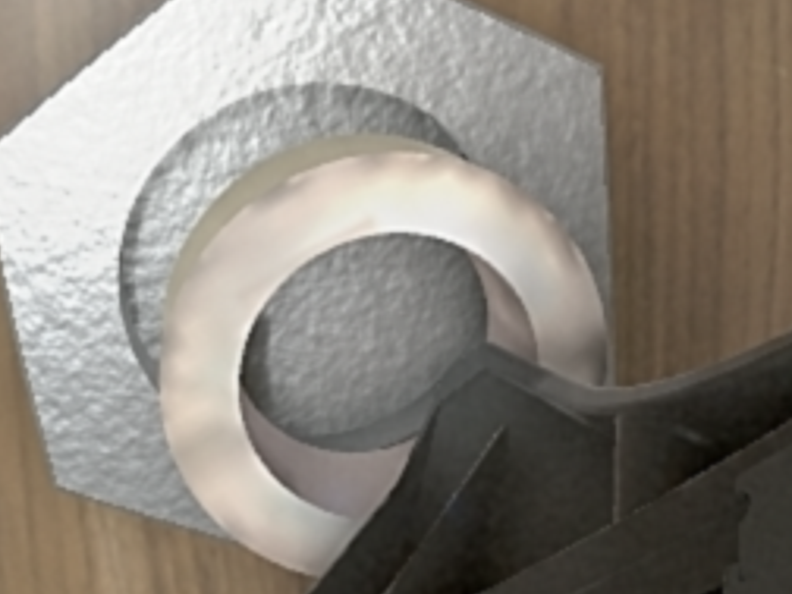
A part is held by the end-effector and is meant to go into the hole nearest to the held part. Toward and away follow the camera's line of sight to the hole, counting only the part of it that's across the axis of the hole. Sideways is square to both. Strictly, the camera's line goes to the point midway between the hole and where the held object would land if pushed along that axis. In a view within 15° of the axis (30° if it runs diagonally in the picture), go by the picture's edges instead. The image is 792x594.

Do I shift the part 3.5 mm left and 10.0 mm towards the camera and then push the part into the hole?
No. Tilt the part's rear end 3 deg away from the camera, pivoting on its leading end. Then make that move, and slide it straight in.
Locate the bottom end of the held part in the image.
(362, 332)
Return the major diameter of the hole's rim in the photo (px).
395 px
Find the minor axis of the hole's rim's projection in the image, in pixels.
374 px
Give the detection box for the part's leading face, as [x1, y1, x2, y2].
[163, 134, 548, 508]
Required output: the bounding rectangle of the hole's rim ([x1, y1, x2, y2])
[117, 82, 510, 462]
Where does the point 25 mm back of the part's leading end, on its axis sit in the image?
(391, 381)
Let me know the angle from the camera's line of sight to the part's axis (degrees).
20 deg
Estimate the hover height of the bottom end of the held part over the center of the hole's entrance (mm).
4.1 mm
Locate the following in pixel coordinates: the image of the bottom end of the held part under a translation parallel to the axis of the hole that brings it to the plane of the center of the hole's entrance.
(358, 324)
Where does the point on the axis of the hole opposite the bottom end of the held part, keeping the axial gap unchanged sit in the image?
(322, 290)
